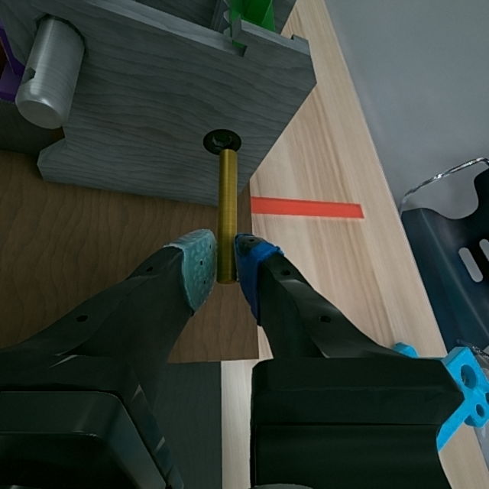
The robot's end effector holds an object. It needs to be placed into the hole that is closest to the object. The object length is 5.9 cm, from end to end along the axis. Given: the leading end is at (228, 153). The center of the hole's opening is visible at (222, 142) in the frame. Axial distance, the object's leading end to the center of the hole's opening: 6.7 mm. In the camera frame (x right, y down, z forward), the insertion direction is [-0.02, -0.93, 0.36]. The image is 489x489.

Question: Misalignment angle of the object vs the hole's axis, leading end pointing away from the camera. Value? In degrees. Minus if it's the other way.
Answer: -3.2
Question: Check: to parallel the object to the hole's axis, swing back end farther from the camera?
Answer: no
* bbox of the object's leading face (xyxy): [219, 148, 236, 158]
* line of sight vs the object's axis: 54.5°
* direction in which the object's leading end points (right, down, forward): [-0.01, -0.95, 0.31]
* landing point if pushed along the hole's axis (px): (228, 141)
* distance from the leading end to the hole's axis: 3 mm
